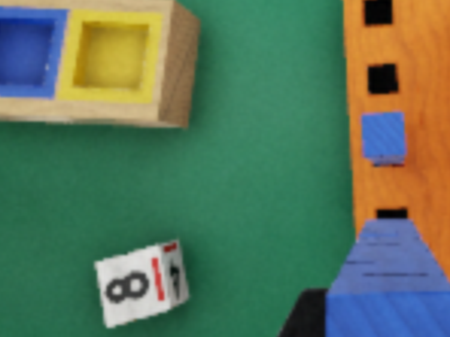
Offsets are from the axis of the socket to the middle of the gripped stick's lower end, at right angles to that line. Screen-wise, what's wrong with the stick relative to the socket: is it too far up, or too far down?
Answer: It's too far up on the screen.
